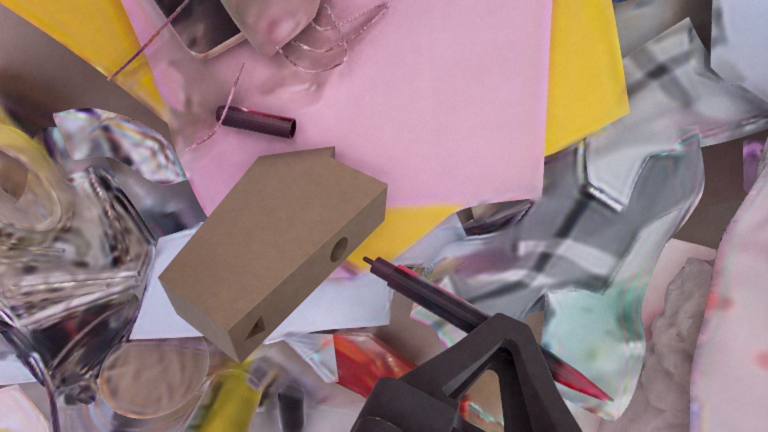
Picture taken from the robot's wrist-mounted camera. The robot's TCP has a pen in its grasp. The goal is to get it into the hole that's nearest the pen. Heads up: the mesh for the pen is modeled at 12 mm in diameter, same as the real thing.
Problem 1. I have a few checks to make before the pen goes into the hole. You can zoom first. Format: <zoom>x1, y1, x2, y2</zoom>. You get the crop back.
<zoom>300, 160, 470, 330</zoom>
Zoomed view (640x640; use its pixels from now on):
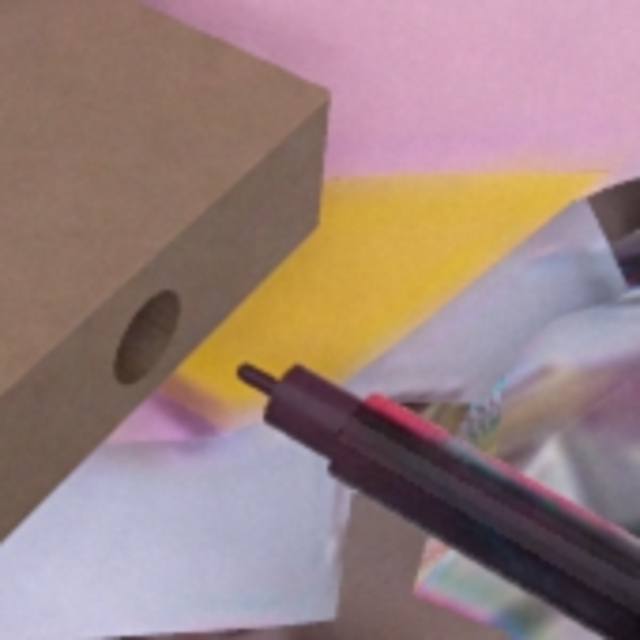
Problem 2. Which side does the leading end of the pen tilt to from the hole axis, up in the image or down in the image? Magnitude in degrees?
0.5° up
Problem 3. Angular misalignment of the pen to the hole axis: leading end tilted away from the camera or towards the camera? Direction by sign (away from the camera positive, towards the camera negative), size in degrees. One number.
-0.3
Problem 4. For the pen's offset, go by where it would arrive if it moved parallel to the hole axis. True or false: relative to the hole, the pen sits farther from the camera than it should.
True
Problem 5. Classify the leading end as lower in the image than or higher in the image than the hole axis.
Higher
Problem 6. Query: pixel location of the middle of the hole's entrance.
(147, 337)
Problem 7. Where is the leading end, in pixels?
(238, 367)
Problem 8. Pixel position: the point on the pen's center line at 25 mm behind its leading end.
(403, 462)
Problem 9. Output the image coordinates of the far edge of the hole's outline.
(166, 348)
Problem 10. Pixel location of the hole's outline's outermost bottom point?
(120, 385)
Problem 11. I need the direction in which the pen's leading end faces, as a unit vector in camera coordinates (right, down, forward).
[-0.83, -0.43, 0.36]
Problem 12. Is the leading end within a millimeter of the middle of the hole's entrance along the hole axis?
No
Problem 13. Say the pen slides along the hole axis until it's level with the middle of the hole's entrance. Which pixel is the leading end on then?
(173, 331)
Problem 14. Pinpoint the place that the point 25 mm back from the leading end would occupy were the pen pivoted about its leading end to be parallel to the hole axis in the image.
(403, 460)
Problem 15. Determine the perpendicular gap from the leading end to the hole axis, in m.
0.0063
